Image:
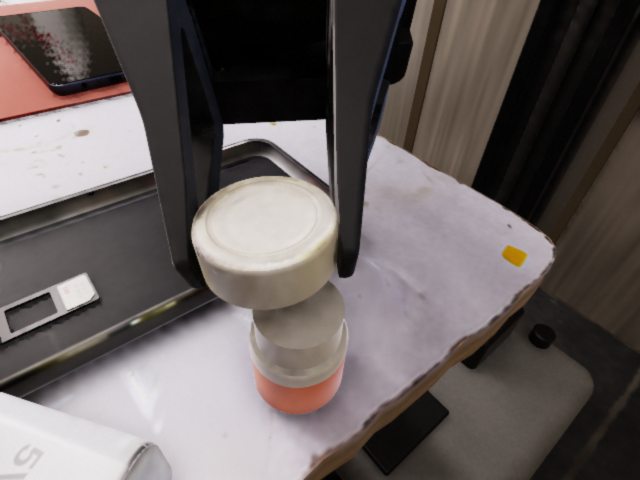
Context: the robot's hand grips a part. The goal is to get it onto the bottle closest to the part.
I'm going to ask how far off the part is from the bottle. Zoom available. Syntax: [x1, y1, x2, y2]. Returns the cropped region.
[120, 140, 370, 390]
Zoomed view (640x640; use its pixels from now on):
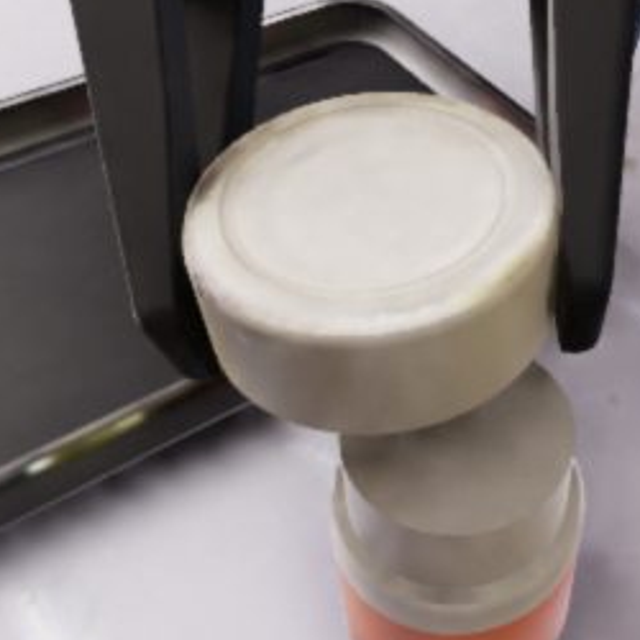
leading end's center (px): (386, 296)
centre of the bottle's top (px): (457, 428)
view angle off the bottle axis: 37 deg
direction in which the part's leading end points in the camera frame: [0.01, 0.74, 0.68]
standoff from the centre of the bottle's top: 16 mm
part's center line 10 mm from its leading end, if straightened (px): (381, 213)
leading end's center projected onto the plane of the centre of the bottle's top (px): (392, 409)

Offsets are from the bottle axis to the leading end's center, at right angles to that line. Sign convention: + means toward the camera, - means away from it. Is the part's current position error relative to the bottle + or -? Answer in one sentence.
The error is -.

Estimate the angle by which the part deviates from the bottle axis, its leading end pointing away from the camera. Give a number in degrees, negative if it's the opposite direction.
-1

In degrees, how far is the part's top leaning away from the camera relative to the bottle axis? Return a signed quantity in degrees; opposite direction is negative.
1

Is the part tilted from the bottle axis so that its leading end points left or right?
right

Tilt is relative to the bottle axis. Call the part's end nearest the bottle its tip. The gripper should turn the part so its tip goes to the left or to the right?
So the tip goes to the left.
